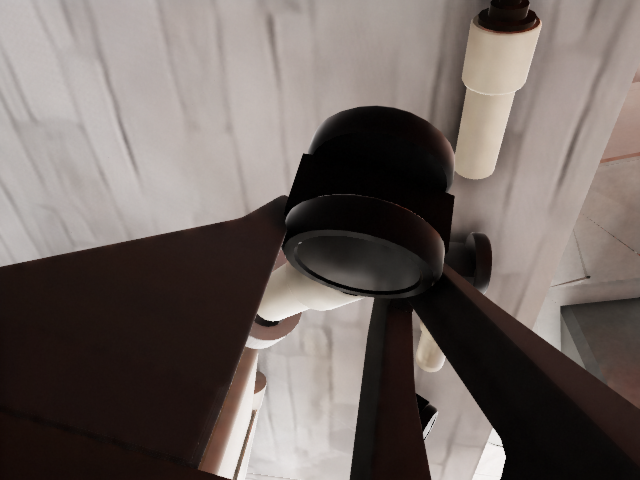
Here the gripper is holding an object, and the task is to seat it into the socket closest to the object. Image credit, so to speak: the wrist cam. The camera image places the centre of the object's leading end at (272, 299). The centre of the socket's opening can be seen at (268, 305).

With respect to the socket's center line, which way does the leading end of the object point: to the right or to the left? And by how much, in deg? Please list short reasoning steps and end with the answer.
Leading end at (272, 299)
50 mm back along its center line: (340, 263)
If it were straight, that would be at (302, 259)
The difference has a component of 40.0 px to the right
At about 3.87 px/mm, that's 40.0 / 3.87 = 10.3 mm
Its rear end leans asin(10.3 / 50) = 12° that way, so its leading end points to the left
Answer: Left, 12°

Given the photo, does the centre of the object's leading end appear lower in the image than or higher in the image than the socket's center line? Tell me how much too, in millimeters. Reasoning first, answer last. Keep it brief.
Leading end at (272, 299), socket at (268, 305)
Gap along the axis ≈ 11.7 mm
Pushed straight in, it lands at (267, 305)
Its miss has a component of 0.2 px toward the bottom of the picture
Scale that way ≈ 2.6 px/mm
Offset = 0.2 / 2.6 = 0.1 mm
Answer: Lower, 0.1 mm

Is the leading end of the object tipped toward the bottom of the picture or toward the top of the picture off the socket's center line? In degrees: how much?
0°
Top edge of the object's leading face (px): (273, 277)
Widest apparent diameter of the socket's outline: 43 px
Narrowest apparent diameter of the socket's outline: 42 px
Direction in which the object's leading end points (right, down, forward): [-0.45, 0.30, 0.84]
